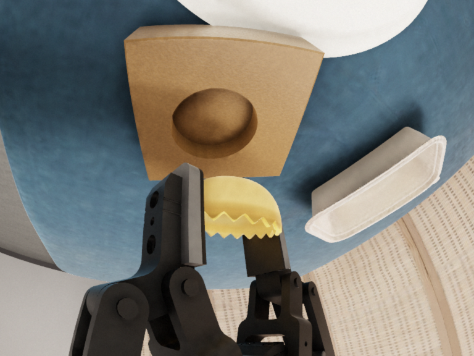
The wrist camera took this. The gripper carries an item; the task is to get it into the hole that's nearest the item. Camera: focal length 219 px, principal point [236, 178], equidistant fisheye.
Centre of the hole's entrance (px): [214, 127]
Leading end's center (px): [231, 186]
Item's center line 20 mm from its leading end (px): [227, 228]
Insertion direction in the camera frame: [-0.15, -0.76, 0.63]
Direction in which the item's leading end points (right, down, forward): [0.07, -0.91, 0.40]
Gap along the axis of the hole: 37.1 mm
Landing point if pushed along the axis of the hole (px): [222, 135]
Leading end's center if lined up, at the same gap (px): [221, 178]

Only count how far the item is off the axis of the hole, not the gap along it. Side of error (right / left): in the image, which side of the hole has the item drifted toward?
Right

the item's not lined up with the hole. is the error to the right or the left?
to the right

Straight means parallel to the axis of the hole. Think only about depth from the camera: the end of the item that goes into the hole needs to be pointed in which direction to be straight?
Away from the camera

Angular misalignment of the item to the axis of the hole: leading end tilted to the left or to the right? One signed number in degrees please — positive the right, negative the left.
13

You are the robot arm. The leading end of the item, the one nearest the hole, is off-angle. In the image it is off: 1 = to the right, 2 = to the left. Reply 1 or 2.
1

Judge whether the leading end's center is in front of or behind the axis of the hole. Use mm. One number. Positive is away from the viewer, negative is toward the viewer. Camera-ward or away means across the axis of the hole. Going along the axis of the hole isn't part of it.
6.8

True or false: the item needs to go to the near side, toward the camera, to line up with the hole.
True
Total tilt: 20°
